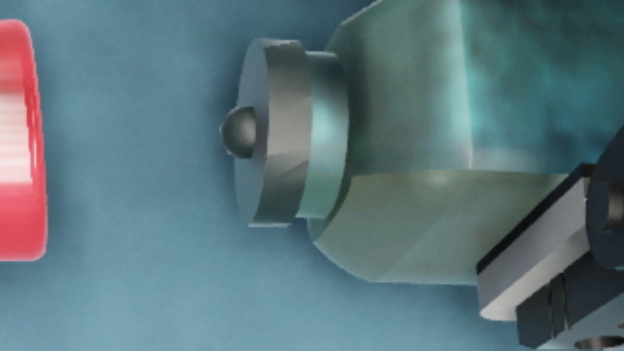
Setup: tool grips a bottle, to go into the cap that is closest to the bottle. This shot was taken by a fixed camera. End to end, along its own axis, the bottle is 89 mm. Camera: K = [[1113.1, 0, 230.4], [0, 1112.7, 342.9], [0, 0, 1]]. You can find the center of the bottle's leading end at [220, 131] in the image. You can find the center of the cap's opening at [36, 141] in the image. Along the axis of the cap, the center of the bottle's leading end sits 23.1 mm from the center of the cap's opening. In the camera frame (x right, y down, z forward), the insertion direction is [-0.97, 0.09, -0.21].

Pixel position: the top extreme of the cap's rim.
[27, 35]
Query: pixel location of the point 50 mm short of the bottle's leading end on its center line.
[588, 151]
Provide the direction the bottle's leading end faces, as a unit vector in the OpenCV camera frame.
[-0.98, -0.02, -0.17]
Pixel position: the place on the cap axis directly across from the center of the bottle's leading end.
[221, 133]
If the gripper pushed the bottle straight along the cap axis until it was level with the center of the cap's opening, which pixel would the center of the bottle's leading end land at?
[35, 139]
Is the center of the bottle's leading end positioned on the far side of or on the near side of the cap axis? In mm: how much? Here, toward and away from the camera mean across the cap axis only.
Can't tell exactly from this view: probably between 4 mm to the near side and 13 mm to the far side. A closer look or another angle would help.
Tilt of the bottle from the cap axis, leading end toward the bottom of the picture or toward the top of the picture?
up
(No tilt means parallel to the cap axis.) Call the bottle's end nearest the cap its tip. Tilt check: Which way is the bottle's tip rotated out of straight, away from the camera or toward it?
The tip is rotated 4° away from the camera.
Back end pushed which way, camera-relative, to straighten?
Away from the camera.
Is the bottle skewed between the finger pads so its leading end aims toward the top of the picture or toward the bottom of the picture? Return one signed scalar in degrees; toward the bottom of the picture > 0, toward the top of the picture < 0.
0
